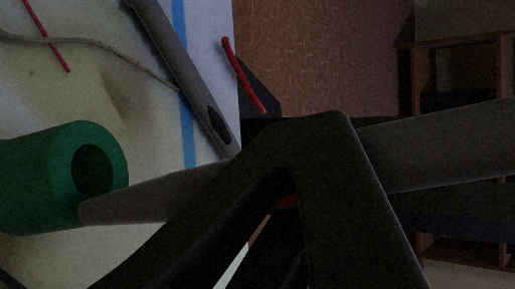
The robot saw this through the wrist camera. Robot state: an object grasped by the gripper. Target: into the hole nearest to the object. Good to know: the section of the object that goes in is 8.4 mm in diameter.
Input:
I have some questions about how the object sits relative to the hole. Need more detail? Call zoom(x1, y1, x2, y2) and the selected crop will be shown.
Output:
zoom(0, 69, 220, 289)
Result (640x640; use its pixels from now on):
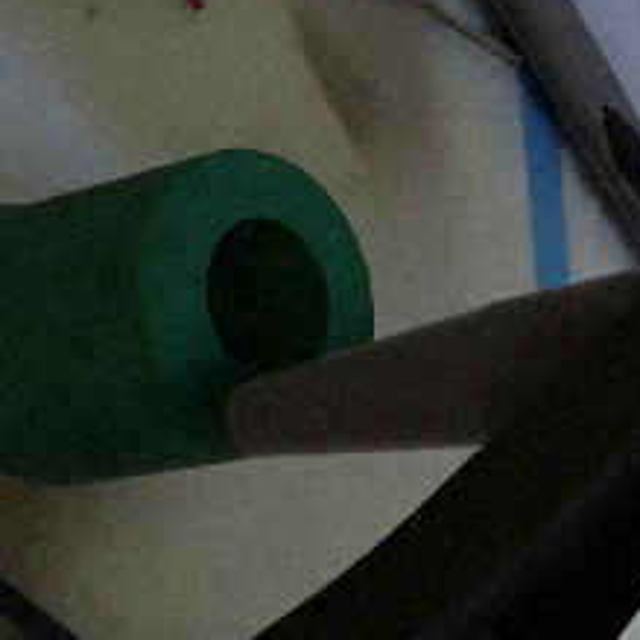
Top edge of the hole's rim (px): (256, 216)

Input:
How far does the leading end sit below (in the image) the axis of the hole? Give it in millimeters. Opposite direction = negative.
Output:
+9

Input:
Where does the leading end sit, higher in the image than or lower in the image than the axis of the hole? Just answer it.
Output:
Lower

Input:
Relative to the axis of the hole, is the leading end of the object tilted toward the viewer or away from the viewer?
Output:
Away

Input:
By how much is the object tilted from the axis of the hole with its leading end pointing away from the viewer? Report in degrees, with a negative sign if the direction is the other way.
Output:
+3
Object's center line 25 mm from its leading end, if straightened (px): (526, 372)

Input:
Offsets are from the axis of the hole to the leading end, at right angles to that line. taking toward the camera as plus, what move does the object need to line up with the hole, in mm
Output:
-10 mm
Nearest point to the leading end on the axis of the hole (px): (325, 285)
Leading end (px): (253, 419)

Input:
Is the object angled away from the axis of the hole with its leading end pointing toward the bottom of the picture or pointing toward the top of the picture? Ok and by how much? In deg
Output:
0°

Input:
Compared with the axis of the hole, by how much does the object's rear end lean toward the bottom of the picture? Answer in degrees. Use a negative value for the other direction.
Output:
0
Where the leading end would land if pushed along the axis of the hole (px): (195, 429)
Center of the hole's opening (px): (271, 297)
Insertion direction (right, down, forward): [-0.90, 0.19, 0.40]
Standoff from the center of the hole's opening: 6 mm
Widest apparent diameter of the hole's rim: 164 px
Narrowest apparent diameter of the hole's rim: 120 px
